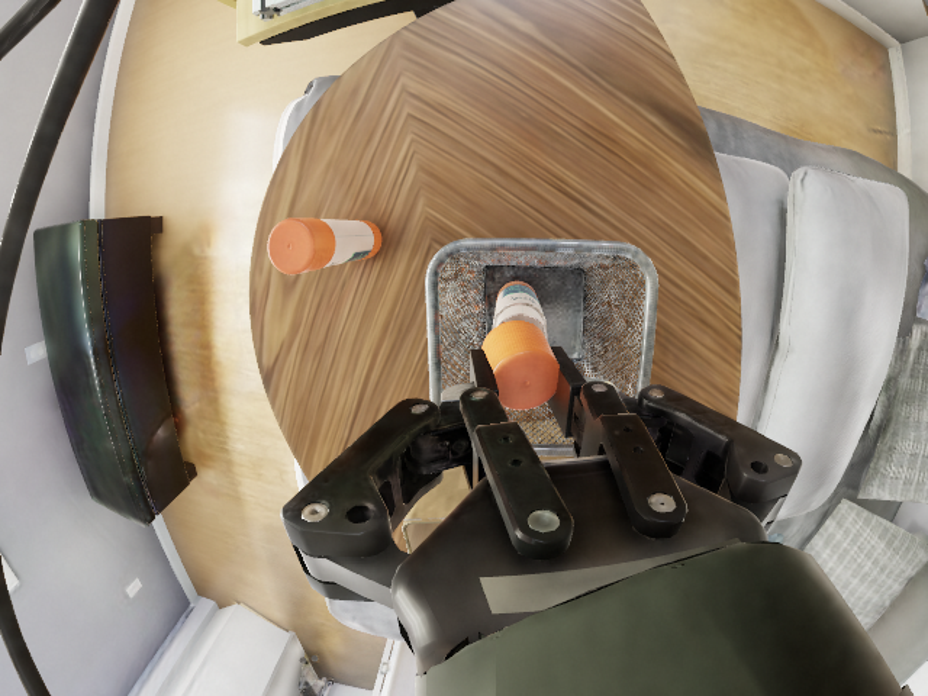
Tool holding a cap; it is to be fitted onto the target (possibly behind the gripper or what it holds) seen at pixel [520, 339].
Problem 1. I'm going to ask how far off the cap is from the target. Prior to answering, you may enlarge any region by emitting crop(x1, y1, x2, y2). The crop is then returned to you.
crop(440, 260, 590, 410)
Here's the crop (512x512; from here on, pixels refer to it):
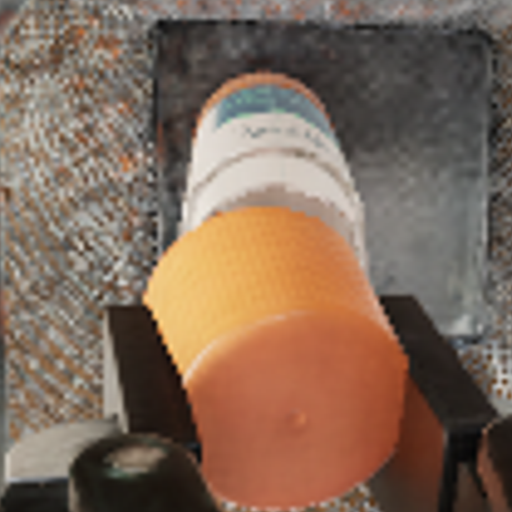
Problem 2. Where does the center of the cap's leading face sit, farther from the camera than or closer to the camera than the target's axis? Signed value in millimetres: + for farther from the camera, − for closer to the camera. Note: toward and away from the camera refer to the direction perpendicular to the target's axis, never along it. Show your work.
Leading end at (254, 306), target at (276, 272)
Gap along the axis ≈ 10.6 mm
Pushed straight on, it lands at (253, 283)
Its miss has a component of 8.8 px farther from the camera
Scale that way ≈ 7.38 px/mm
Offset = 8.8 / 7.38 = 1.2 mm
=> 1.2
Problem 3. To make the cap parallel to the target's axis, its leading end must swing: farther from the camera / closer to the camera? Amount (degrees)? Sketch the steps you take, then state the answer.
Leading end at (254, 306)
20 mm back along its center line: (287, 396)
If it were straight, that would be at (256, 358)
The difference has a component of 43.4 px farther from the camera
At about 8.53 px/mm, that's 43.4 / 8.53 = 5.1 mm
Its rear end leans asin(5.1 / 20) = 15° that way, so its leading end points closer to the camera
=> 15° farther
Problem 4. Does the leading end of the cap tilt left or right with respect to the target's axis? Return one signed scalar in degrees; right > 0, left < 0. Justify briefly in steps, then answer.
Leading end at (254, 306)
20 mm back along its center line: (287, 396)
If it were straight, that would be at (256, 358)
The difference has a component of 28.4 px right
At about 9.04 px/mm, that's 28.4 / 9.04 = 3.1 mm
Its rear end leans asin(3.1 / 20) = 9° that way, so its leading end points left
=> -9
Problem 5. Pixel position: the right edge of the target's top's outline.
(368, 265)
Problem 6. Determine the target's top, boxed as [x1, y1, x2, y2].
[186, 182, 367, 357]
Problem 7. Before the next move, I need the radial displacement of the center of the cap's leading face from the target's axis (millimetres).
3.3
